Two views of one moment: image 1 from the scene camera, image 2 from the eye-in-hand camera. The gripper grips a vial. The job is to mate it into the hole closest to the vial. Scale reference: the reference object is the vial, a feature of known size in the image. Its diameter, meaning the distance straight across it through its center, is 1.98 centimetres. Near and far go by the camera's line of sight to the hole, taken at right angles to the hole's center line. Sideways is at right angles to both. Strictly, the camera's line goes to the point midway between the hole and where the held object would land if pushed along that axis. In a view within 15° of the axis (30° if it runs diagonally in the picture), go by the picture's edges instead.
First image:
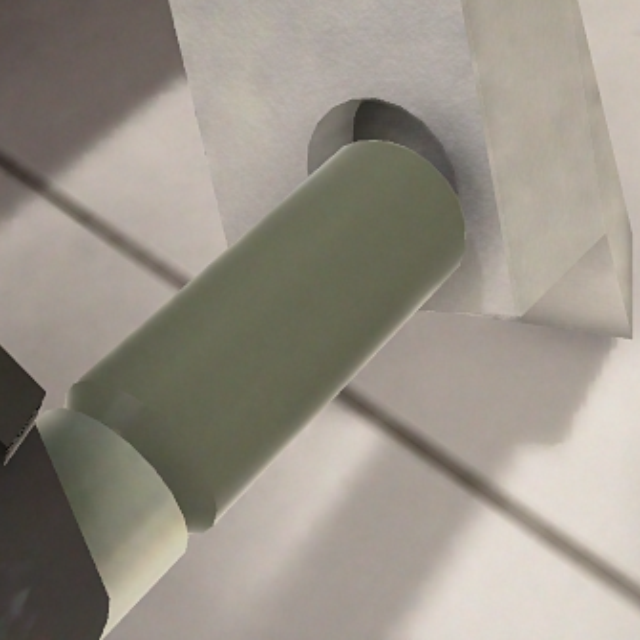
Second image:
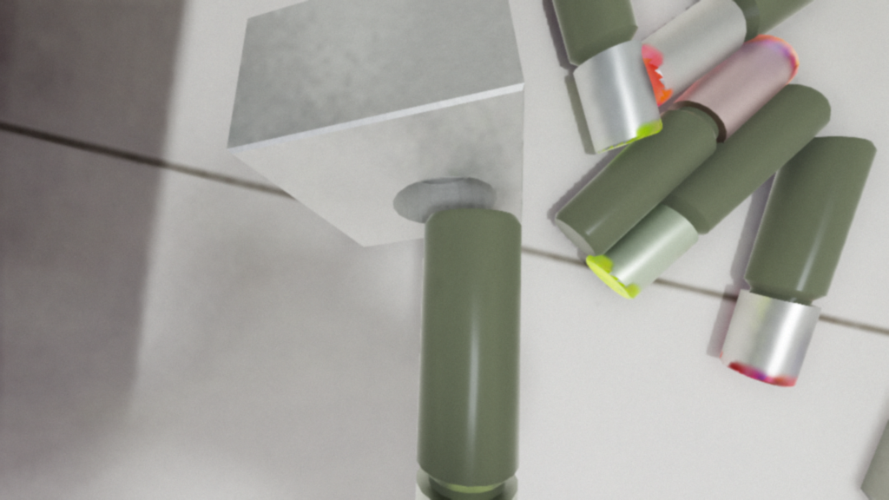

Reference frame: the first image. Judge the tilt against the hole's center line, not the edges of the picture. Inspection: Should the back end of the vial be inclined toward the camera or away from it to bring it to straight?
The back end should be inclined 14° toward the camera.
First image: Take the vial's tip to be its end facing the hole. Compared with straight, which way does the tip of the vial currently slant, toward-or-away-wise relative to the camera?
Toward the camera
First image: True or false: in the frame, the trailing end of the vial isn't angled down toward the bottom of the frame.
False
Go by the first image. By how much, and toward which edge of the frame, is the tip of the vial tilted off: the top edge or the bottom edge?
6° toward the top edge
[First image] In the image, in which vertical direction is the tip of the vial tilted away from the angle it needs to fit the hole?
Up
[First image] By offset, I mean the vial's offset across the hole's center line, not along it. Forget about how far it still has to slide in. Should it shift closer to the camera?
No
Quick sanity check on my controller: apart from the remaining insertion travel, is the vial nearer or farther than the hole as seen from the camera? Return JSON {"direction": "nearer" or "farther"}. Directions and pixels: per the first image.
{"direction": "nearer"}
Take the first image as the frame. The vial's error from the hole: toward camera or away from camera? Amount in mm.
Toward camera, 3.9 mm.
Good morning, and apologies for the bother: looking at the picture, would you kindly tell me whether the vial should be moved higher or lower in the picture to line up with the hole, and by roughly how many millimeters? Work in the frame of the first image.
Higher, by 3.8 mm
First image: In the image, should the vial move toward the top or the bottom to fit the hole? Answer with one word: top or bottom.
top
